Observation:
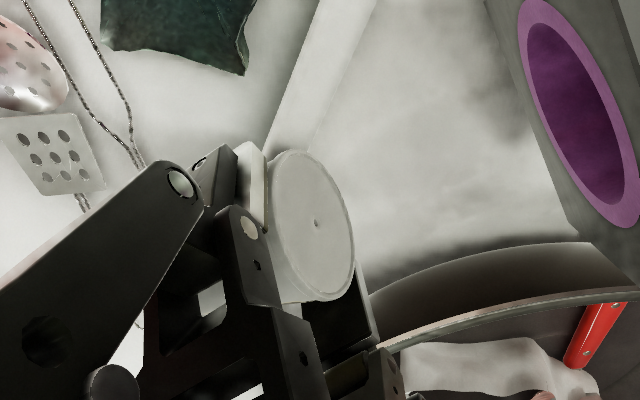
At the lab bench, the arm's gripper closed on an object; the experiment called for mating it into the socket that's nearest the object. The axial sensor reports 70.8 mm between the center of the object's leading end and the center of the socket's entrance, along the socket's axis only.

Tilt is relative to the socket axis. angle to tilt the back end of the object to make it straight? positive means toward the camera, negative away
+11°

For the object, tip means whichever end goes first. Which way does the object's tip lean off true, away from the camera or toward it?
Toward

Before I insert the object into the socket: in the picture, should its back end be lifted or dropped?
Dropped

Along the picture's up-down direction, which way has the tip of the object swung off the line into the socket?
Downward

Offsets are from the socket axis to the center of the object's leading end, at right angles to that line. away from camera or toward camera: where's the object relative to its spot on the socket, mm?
away from camera, 4.9 mm

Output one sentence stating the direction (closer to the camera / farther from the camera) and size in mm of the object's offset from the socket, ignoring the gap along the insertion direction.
The object is 4.9 mm farther from the camera.

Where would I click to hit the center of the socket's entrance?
(569, 115)

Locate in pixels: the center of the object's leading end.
(319, 221)

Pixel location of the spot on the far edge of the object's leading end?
(348, 210)

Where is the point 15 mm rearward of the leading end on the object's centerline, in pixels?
(278, 234)

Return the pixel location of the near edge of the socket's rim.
(602, 101)

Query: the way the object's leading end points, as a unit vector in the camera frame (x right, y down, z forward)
[0.85, -0.28, -0.45]

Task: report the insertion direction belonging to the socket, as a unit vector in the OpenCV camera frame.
[0.88, -0.38, -0.27]

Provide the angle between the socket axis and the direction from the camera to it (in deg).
75°

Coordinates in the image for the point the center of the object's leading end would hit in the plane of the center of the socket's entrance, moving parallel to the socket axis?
(565, 118)
